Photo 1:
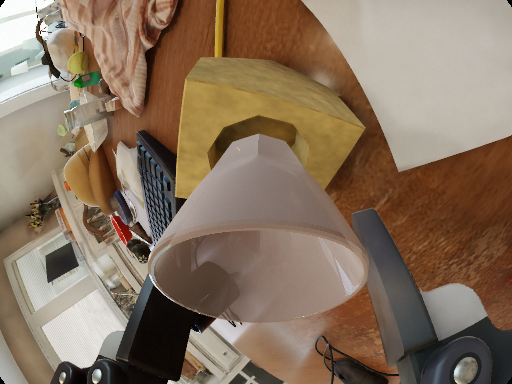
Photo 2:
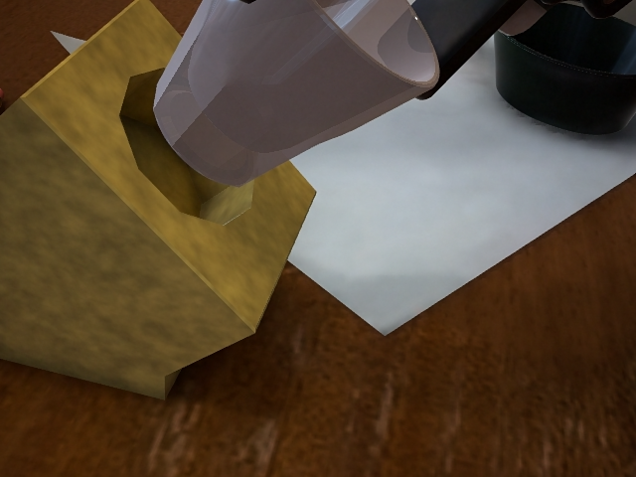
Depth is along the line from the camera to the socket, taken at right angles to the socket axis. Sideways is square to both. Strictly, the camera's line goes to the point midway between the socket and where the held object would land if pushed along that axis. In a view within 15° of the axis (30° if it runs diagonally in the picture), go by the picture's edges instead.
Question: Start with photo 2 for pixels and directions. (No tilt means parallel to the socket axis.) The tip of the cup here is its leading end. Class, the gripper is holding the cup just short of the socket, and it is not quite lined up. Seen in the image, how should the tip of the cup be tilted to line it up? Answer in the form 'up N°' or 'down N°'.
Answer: up 8°
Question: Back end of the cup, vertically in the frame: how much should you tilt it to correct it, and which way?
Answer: 8°, down
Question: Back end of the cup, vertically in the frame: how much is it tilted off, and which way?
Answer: 8°, up
